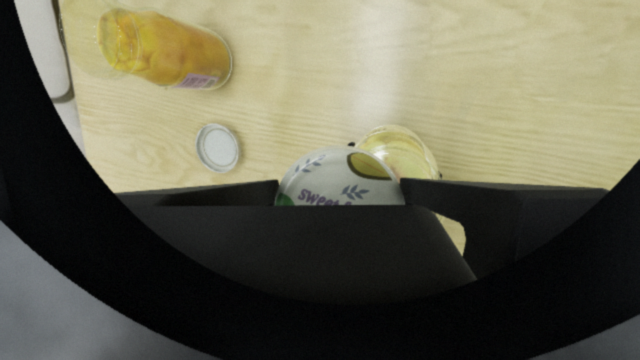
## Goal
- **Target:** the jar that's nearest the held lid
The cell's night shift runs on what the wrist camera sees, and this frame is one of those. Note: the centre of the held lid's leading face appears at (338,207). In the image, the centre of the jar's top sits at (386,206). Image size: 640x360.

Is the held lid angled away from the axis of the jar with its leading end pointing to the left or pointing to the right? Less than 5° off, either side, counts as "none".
left
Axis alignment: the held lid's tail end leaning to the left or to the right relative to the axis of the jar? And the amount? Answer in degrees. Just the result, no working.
right, 10°
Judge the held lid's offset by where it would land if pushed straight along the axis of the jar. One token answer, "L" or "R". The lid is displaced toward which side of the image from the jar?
L
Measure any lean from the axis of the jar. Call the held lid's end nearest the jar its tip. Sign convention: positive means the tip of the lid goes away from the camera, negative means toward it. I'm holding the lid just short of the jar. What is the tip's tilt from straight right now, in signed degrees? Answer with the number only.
3
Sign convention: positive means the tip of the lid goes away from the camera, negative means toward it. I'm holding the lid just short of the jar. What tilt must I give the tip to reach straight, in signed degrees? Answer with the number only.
-3
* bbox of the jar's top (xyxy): [331, 151, 447, 255]
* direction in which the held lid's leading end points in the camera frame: [0.09, -0.28, 0.96]
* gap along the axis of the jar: 8.2 mm
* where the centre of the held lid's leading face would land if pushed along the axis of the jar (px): (341,200)
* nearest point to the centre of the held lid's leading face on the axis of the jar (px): (385,213)
